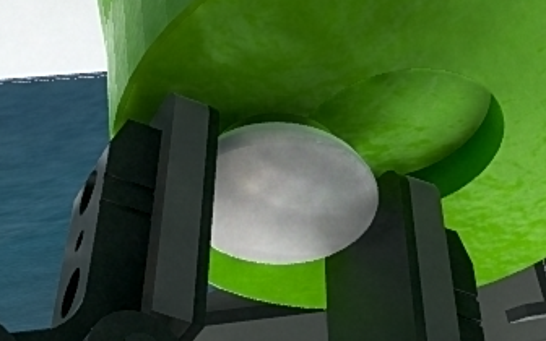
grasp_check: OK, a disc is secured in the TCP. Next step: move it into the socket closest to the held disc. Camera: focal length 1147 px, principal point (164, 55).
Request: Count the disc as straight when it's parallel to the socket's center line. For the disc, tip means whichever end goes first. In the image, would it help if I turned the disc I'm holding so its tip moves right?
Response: No
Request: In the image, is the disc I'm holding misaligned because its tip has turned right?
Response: Yes
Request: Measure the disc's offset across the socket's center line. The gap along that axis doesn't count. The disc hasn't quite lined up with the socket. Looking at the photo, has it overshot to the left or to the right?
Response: It has overshot to the left.
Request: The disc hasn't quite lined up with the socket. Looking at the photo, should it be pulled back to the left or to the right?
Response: It should be pulled back to the right.
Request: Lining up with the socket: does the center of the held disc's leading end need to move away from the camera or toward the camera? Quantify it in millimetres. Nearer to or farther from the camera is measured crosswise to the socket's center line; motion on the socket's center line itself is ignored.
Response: 5 mm away
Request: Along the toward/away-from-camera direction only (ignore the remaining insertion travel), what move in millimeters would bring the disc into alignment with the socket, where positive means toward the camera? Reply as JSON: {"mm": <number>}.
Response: {"mm": -5}
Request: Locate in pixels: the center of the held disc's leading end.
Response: (277, 157)
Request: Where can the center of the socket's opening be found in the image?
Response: (398, 145)
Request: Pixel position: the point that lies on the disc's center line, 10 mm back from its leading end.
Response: (277, 210)
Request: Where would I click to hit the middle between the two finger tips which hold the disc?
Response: (275, 209)
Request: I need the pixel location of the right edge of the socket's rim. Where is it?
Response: (504, 121)
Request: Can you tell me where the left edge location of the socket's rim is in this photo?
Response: (295, 168)
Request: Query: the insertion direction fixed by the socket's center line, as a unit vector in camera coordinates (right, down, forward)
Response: [-0.07, -0.68, 0.73]
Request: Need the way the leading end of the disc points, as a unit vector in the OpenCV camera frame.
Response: [0.07, -0.68, 0.73]
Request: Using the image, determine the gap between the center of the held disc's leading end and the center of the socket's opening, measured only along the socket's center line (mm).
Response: 2
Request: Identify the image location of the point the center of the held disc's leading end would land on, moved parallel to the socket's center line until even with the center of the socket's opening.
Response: (275, 148)
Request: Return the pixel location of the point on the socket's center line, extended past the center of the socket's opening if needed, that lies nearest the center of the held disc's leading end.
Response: (401, 154)
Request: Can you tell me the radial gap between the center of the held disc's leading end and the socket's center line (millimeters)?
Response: 19
